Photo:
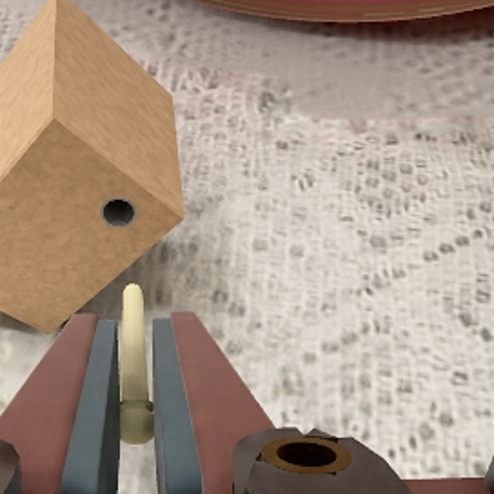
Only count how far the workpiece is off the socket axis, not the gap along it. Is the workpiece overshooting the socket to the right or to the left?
right

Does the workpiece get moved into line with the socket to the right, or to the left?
left

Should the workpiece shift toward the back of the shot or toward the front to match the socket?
Toward the front

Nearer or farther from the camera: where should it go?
nearer

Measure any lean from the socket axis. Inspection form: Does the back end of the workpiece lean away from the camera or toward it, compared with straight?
The back end leans 13° away from the camera.

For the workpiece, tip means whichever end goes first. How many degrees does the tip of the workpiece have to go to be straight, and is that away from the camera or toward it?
13°, away from the camera
